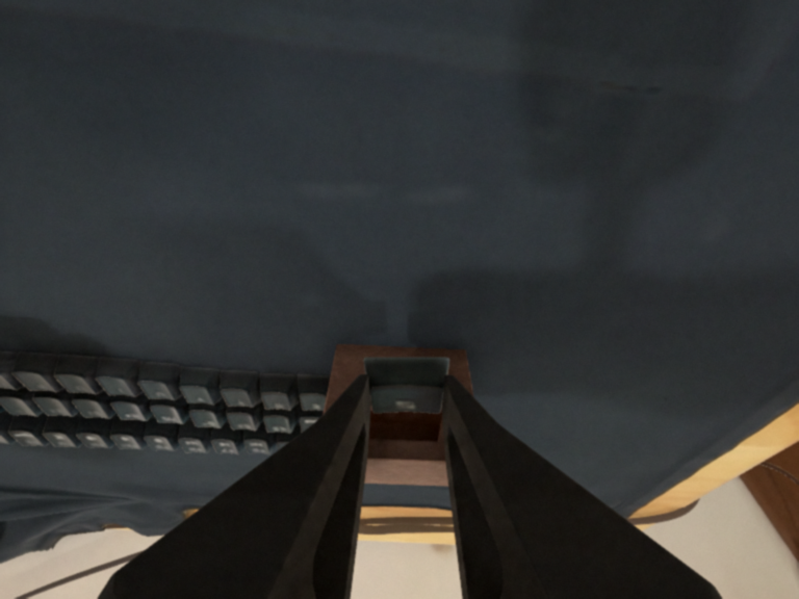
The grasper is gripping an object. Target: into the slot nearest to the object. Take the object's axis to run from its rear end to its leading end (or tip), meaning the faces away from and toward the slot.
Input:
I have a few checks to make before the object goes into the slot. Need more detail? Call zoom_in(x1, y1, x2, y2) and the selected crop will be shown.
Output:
zoom_in(310, 330, 470, 490)
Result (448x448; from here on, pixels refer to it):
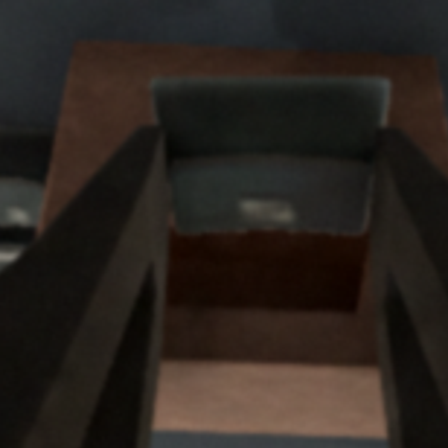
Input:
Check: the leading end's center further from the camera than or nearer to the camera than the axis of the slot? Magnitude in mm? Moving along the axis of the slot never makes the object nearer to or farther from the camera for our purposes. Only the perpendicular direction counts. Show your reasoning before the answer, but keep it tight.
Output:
Leading end at (269, 204), slot at (263, 263)
Gap along the axis ≈ 13.0 mm
Pushed straight in, it lands at (263, 260)
Its miss has a component of 3.4 px further from the camera
Scale that way ≈ 7.05 px/mm
Offset = 3.4 / 7.05 = 0.5 mm
So: 0.5 mm further
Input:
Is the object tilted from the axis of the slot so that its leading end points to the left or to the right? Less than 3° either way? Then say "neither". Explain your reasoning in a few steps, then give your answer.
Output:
Leading end at (269, 204)
10 mm back along its center line: (269, 151)
If it were straight, that would be at (275, 155)
The difference has a component of 6.4 px to the left
At about 8.67 px/mm, that's 6.4 / 8.67 = 0.7 mm
Its rear end leans asin(0.7 / 10) = 4° that way, so its leading end points to the right
So: Right
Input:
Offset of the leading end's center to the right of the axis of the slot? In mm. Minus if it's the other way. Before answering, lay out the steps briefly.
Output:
Leading end at (269, 204), slot at (263, 263)
Gap along the axis ≈ 13.0 mm
Pushed straight in, it lands at (263, 260)
Its miss has a component of 0.5 px to the left
Scale that way ≈ 7.68 px/mm
Offset = 0.5 / 7.68 = 0.1 mm
So: -0.1
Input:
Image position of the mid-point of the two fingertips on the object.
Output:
(269, 168)
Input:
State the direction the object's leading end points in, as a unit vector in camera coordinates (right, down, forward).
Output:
[0.01, 0.80, 0.60]
